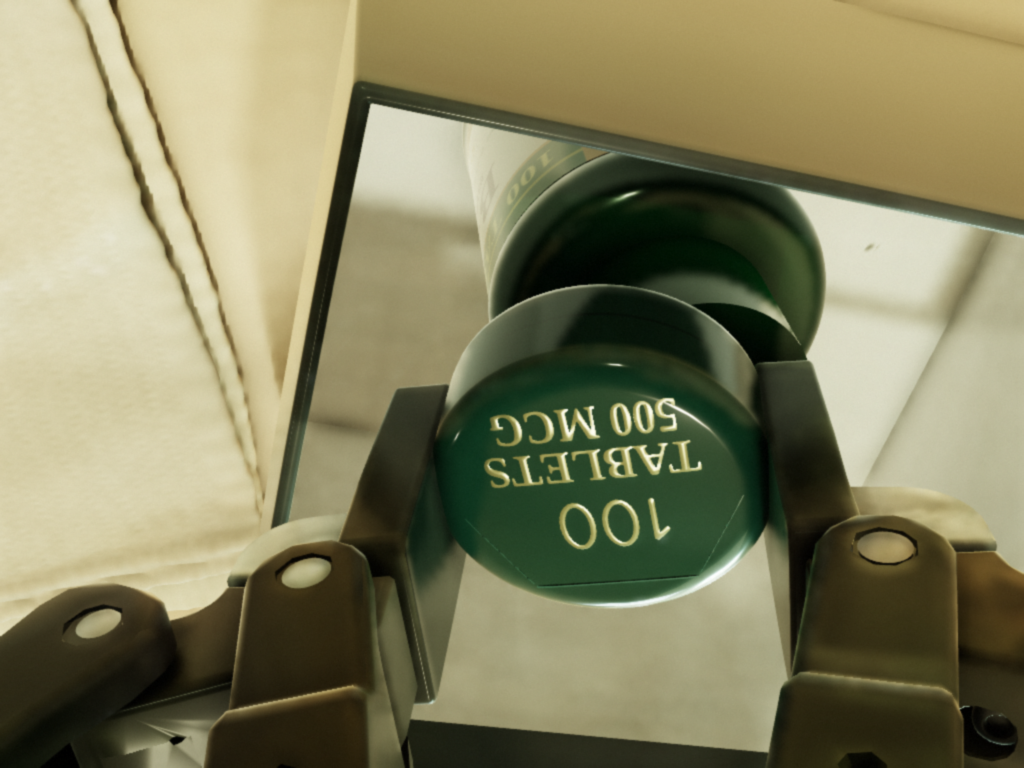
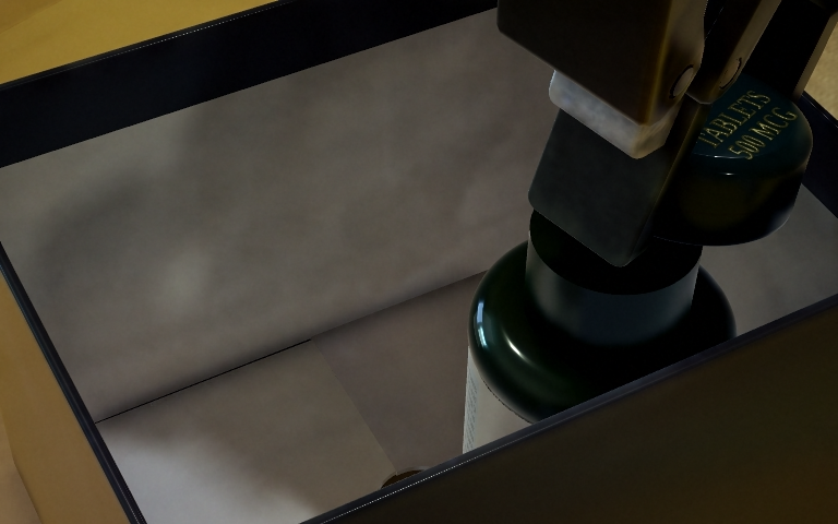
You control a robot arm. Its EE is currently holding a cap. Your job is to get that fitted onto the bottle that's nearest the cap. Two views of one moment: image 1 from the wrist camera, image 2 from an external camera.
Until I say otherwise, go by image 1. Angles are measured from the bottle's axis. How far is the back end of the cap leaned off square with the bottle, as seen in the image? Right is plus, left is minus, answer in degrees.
-12°

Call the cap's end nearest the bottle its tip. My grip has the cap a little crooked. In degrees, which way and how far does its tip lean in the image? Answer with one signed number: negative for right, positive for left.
-12°

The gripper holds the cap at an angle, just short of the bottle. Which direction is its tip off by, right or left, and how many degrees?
Right, 12 degrees

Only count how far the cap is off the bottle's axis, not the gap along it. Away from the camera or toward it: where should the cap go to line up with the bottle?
Away from it

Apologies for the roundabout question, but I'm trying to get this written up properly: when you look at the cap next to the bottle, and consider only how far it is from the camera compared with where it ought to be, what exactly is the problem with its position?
It's too close to the camera

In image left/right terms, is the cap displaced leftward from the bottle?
Yes

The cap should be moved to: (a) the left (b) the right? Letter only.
b
